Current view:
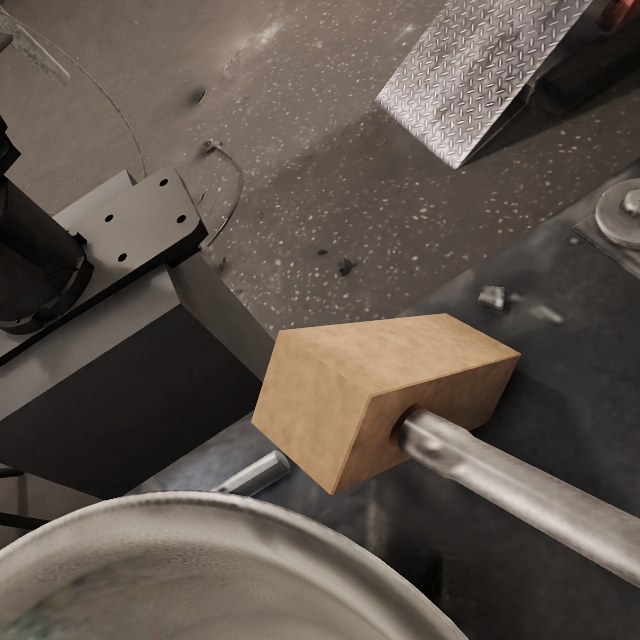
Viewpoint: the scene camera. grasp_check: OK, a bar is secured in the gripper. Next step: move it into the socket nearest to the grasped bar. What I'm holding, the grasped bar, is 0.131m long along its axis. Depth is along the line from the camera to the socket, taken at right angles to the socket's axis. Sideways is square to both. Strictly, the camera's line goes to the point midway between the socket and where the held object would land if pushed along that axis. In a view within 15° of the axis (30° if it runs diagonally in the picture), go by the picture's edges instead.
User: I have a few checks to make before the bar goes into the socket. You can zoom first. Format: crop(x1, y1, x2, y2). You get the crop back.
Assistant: crop(300, 360, 530, 590)
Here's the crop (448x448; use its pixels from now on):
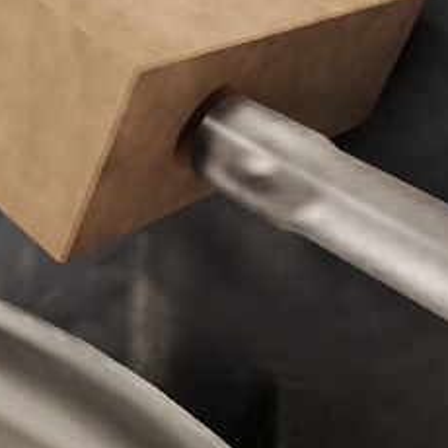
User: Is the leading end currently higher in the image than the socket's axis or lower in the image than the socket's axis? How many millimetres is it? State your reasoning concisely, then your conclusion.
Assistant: Leading end at [224, 140], socket at [208, 130]
Gap along the axis ≈ 3.0 mm
Pushed straight in, it lands at [207, 128]
Its miss has a component of 0.9 px toward the top of the picture
Scale that way ≈ 7.2 px/mm
Offset = 0.9 / 7.2 = 0.1 mm
So: Higher, 0.1 mm
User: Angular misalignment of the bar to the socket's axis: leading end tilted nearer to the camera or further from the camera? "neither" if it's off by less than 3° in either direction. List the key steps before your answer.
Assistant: If it were straight, the bar would be seen about 70° from end-on
It's seen about 58° from end-on
Its tail end leans 70 - 58 = 12° nearer to the camera, so its leading end points further from the camera
So: Further
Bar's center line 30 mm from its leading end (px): [422, 249]
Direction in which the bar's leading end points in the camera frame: [-0.64, -0.27, 0.71]
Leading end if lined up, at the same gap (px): [225, 142]
